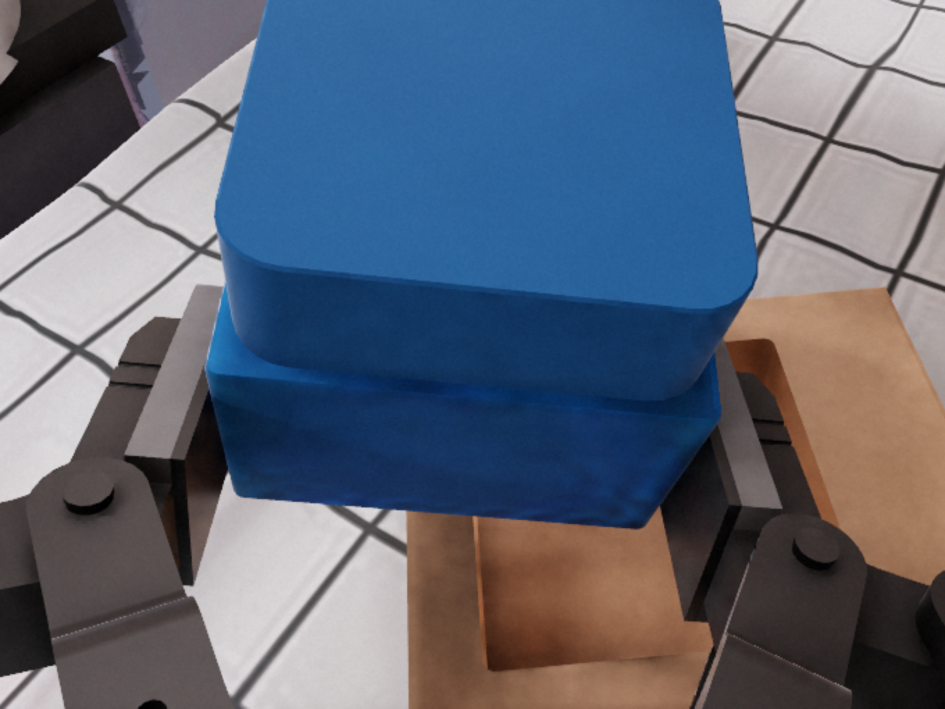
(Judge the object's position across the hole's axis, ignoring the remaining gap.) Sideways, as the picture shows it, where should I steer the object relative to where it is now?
Further right

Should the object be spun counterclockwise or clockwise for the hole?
Counterclockwise

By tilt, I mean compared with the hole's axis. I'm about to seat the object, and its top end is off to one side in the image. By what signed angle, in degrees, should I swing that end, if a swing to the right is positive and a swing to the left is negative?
-11°

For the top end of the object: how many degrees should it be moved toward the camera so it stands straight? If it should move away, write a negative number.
-9°

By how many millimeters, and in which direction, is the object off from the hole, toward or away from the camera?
8.8 mm away from the camera

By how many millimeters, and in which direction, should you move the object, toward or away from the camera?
8.8 mm toward the camera
